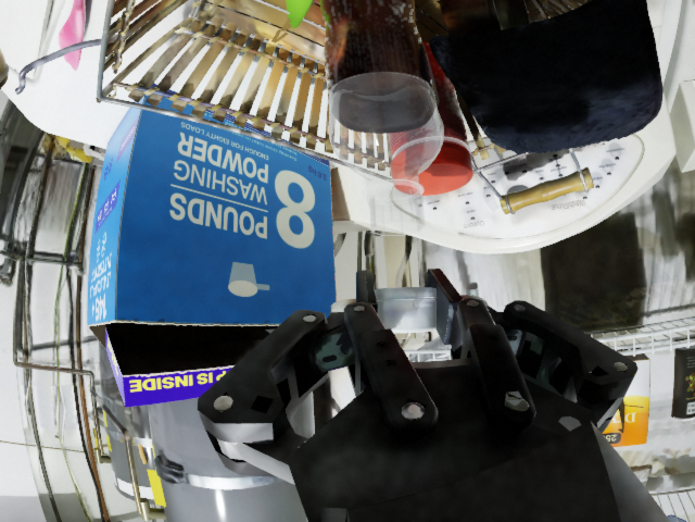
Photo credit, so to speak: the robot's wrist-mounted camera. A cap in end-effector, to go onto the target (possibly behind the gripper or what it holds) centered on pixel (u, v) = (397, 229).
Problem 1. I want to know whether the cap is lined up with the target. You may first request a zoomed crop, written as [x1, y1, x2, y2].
[340, 180, 510, 350]
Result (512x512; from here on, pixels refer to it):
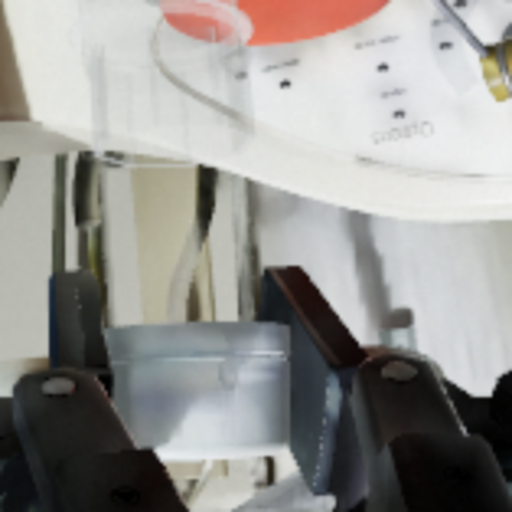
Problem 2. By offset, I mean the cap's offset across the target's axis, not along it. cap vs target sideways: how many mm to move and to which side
1.0 mm, left
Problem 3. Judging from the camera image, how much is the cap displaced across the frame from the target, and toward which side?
1.0 mm toward the right
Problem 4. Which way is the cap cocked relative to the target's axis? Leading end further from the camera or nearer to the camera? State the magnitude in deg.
1 degree nearer
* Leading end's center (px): (190,329)
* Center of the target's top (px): (172,147)
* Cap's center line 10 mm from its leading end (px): (192,394)
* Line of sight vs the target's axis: 74 degrees
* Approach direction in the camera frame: [-0.03, -0.98, 0.19]
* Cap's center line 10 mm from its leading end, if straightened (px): (194,394)
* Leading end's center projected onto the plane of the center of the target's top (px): (179,149)
